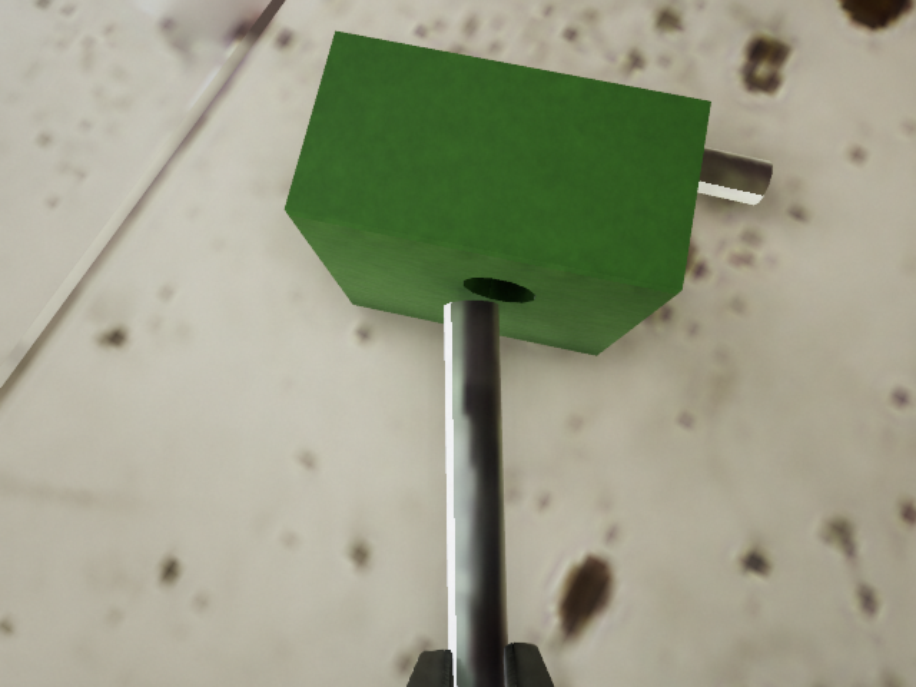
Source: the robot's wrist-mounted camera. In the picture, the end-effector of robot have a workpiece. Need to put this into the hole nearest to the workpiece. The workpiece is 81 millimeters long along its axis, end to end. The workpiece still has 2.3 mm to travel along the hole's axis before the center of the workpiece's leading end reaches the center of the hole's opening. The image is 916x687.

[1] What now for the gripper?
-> Swing the workpiece's tail end 13 degrees to the left, pivoting on its leading end. Shift the workpiece 4 mm to the right and 5 mm nearer to the camera. Then push it straight in.
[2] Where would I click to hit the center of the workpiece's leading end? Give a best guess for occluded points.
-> (471, 306)
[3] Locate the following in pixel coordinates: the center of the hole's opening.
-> (498, 290)
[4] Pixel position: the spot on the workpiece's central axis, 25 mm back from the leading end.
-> (474, 460)
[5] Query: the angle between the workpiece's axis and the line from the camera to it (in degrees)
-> 77
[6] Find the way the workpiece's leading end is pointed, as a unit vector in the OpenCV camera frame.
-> [-0.02, -0.99, 0.17]
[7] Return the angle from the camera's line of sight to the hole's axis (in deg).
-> 74
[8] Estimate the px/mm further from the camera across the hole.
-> 1.8
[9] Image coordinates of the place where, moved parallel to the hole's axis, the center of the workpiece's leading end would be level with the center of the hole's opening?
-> (474, 293)
